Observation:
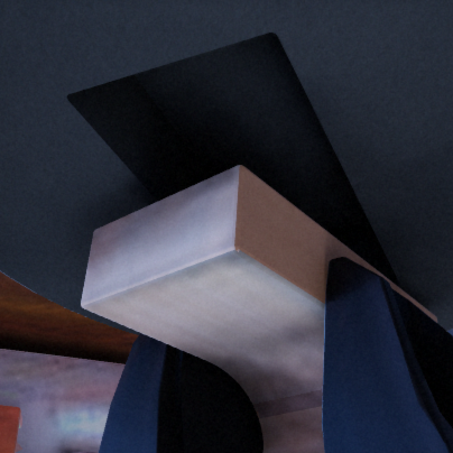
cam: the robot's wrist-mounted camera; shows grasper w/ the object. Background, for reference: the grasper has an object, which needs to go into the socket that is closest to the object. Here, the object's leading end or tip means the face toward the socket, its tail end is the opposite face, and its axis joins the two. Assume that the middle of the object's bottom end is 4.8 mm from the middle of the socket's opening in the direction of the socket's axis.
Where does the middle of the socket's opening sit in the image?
[262, 207]
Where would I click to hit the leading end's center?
[286, 277]
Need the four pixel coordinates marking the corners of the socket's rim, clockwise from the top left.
[64, 95], [275, 30], [401, 286], [254, 311]
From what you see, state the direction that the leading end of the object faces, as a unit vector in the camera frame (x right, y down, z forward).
[0.00, -0.88, 0.47]
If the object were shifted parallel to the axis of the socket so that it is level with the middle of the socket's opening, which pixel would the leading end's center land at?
[287, 255]
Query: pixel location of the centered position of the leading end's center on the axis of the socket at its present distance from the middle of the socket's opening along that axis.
[260, 231]
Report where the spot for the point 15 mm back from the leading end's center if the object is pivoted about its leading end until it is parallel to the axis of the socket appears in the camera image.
[282, 355]
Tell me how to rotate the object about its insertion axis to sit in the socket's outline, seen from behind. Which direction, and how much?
Clockwise, 14.0 degrees
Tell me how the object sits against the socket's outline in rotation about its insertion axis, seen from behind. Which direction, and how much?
Counterclockwise, 14.0 degrees
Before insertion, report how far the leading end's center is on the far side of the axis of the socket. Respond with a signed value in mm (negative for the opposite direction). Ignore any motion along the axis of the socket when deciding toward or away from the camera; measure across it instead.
13.0
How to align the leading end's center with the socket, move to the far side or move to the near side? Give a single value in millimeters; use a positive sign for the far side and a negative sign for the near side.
-13.0
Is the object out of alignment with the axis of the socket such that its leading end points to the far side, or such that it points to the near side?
near side
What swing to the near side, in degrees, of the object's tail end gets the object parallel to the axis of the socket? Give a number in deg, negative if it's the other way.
4.9
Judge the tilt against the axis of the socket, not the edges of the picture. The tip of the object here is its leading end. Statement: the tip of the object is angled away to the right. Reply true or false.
false
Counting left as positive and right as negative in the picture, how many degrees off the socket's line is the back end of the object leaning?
-1.8°
